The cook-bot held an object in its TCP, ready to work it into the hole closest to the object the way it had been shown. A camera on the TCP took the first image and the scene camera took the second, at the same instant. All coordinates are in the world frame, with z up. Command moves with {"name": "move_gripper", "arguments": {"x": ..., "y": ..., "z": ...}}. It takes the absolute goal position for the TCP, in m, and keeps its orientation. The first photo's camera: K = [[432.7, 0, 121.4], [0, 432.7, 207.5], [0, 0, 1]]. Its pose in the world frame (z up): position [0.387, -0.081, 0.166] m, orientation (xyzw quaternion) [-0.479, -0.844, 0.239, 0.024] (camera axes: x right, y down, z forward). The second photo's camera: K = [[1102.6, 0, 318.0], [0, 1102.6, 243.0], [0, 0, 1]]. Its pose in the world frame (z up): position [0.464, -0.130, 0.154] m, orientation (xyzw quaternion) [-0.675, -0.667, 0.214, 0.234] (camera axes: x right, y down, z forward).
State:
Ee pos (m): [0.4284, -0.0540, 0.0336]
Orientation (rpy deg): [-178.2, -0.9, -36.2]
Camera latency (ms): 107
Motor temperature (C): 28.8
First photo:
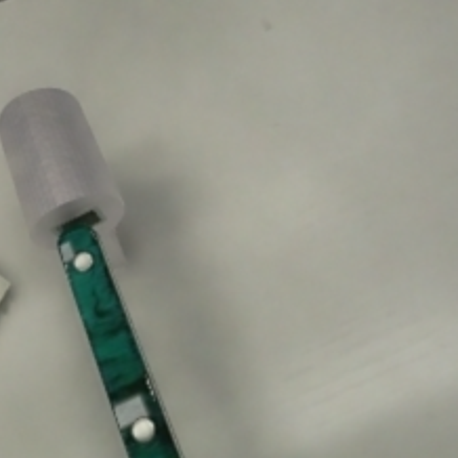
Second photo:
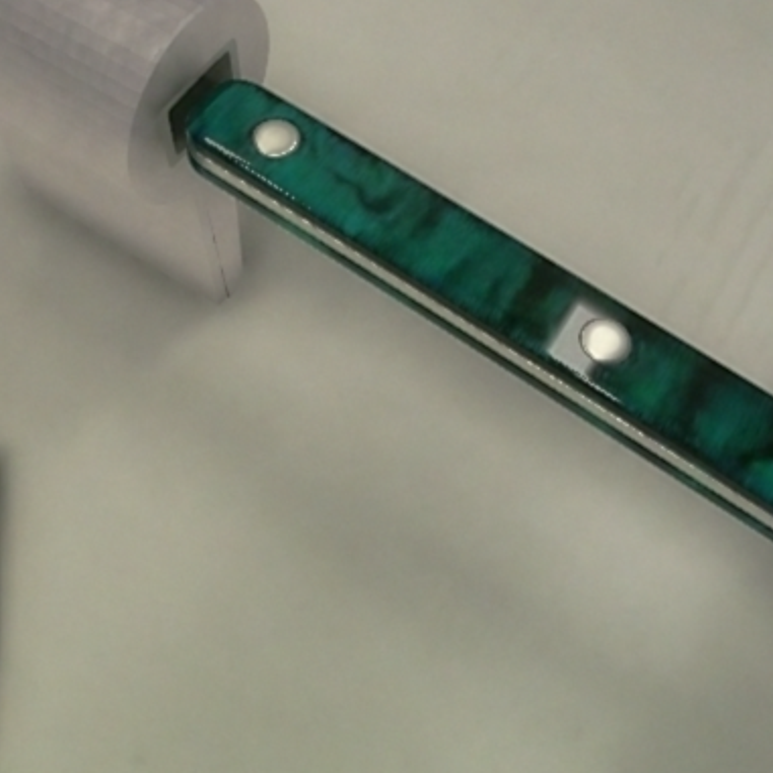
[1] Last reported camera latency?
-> 107 ms
